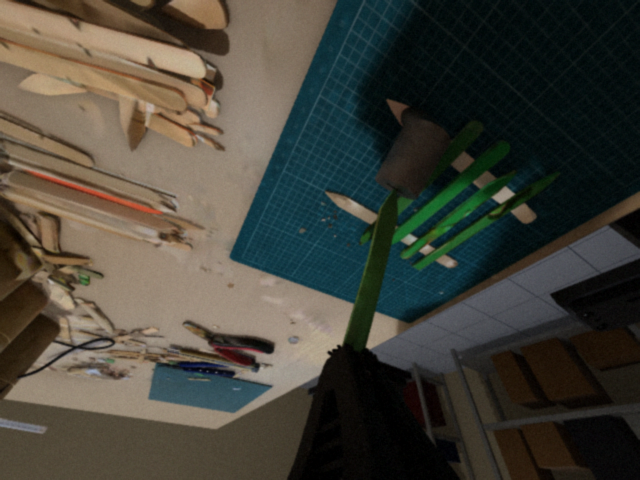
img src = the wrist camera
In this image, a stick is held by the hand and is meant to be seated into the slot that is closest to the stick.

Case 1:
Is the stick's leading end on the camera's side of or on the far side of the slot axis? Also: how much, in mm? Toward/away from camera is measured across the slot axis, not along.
Can't tell exactly from this view: probably between 8.0 mm to the camera's side and 2.0 mm to the far side. I'd look again from closer, or from another side.

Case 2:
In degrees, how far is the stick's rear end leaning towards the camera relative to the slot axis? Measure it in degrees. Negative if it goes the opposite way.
24

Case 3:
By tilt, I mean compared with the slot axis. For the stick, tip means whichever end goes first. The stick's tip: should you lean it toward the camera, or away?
toward

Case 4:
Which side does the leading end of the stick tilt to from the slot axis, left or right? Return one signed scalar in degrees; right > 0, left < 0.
-12
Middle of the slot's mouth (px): (395, 188)
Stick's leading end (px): (394, 189)
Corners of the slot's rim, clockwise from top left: (385, 183), (388, 183), (404, 194), (401, 193)
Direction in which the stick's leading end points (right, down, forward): [0.32, -0.89, 0.32]

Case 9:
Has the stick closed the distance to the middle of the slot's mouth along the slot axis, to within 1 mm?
Yes
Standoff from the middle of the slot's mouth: 0.8 mm
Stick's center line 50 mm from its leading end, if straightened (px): (347, 272)
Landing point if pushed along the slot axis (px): (395, 188)
